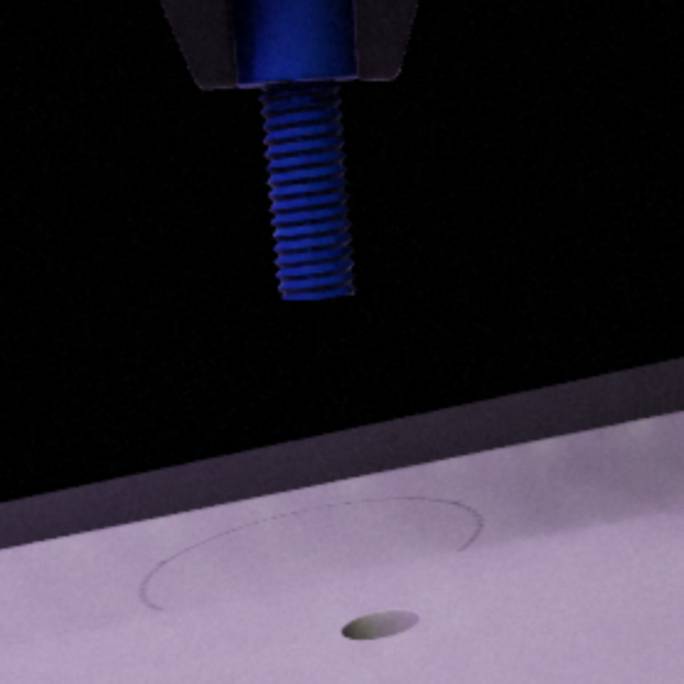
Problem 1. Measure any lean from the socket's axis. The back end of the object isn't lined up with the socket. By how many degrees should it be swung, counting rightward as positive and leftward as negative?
-7°
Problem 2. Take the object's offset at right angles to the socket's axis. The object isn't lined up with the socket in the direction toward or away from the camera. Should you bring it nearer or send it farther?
Farther
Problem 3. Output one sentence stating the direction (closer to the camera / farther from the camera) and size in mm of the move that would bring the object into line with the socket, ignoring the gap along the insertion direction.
Move it 2.2 mm farther from the camera.
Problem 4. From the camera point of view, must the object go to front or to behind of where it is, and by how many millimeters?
To behind, 2.2 mm
